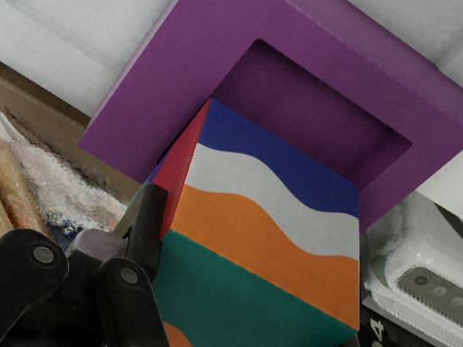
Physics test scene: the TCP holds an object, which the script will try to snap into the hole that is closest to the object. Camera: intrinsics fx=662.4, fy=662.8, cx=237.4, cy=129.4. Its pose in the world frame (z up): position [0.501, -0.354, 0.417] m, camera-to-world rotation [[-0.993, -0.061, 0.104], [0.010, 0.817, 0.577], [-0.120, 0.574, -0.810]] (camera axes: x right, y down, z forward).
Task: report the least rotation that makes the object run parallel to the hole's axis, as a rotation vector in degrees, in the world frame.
[1, -1, 0]

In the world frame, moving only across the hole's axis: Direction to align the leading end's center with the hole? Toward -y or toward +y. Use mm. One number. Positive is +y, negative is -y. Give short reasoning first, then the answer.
Move to the right ≈ 11.2 mm, along [-0.99, 0.11, 0.00]
Move away from the viewer ≈ -11.6 mm, along [0.11, 0.99, 0.00]
y: 11.2 × 0.11 + -11.6 × 0.99 = -10.3 mm
Final answer: -10.3

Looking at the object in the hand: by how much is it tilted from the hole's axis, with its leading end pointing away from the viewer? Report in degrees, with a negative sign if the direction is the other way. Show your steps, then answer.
If it were straight, the object would be seen about 41° from end-on
It's seen about 43° from end-on
Its rear end leans 43 - 41 = 2° away from the viewer, so its leading end points toward the viewer
Final answer: -2

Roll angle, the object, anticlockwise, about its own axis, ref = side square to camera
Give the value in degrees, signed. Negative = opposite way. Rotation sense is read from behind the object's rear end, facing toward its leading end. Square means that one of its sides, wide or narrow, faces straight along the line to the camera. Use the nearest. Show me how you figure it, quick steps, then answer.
Across its leading end, its midline runs from (166, 151) to (308, 233)
Square to the camera, that would run from (156, 176) to (322, 211)
So it's rolled about 24° clockwise
Final answer: -24

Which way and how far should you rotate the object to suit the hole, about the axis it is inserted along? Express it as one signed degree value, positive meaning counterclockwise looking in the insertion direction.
-2°

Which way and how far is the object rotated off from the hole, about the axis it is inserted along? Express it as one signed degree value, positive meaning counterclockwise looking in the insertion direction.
+2°

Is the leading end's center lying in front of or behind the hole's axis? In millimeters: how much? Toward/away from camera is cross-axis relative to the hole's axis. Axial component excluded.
Behind, 11.6 mm

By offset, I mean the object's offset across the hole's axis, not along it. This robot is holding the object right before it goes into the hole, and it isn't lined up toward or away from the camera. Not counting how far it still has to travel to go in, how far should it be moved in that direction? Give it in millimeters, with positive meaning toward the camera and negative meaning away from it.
+11.6 mm

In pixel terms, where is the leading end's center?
(239, 193)

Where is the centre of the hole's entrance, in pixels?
(279, 153)

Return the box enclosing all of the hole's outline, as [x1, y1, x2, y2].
[154, 36, 414, 248]

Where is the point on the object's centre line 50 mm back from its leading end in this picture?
(214, 315)

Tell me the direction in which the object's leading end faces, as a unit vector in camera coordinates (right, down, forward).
[0.14, -0.59, 0.79]

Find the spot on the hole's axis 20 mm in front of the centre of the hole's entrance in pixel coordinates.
(274, 192)

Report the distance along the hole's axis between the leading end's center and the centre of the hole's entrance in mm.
9.8 mm

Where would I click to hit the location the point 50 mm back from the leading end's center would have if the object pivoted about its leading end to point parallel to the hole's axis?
(218, 313)

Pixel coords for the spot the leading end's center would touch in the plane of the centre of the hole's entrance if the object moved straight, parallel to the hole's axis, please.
(242, 175)
